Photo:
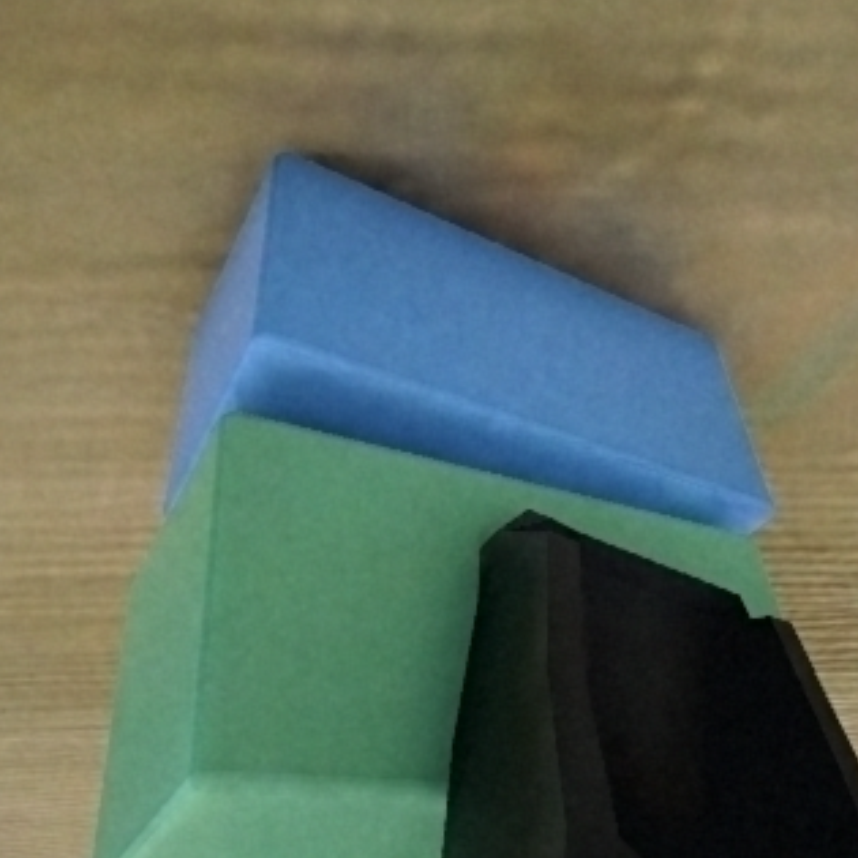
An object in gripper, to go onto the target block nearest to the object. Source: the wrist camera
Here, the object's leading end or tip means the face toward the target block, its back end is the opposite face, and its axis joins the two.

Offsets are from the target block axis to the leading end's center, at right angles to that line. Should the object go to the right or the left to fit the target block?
It should go to the right.
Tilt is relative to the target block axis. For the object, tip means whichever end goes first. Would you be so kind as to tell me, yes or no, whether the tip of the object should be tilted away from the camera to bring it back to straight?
Yes
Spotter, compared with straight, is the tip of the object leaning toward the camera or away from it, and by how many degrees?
Toward the camera, 2.5°
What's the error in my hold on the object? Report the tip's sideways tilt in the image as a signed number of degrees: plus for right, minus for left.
-1.6°
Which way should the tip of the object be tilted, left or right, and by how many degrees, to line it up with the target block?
Right, 1.6 degrees
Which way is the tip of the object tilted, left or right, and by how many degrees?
Left, 1.6 degrees
